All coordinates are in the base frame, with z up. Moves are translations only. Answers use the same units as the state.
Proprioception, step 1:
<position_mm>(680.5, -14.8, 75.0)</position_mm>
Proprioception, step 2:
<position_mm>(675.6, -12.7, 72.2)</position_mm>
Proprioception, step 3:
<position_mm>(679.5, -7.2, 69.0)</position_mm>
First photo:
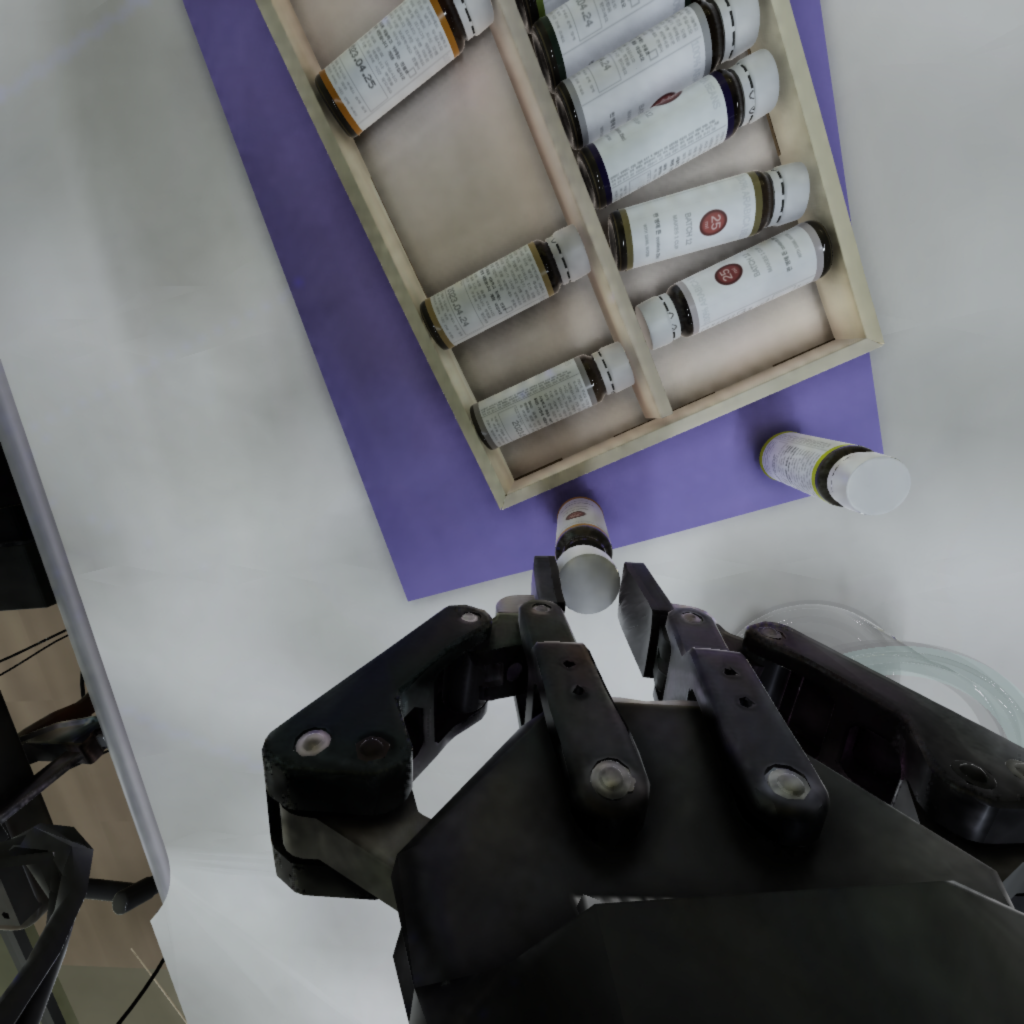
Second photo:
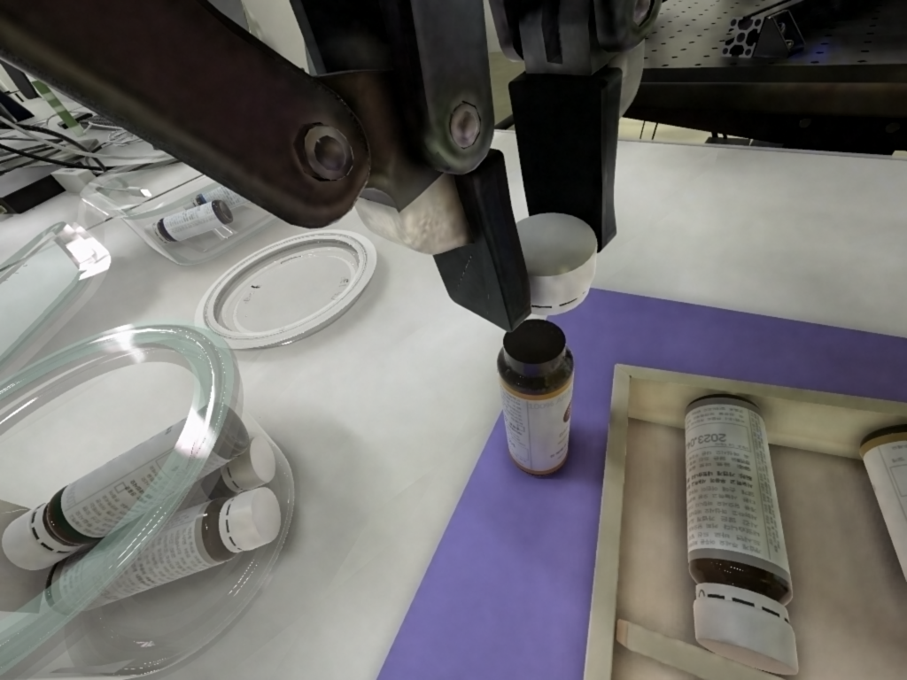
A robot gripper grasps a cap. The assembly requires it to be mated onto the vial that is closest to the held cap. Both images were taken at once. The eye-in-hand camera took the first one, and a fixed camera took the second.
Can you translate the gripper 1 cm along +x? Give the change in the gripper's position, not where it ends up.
(10.0, 0.0, 0.0)
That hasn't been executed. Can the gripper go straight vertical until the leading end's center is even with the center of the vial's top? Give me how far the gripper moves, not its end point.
(0.0, 0.0, -21.8)
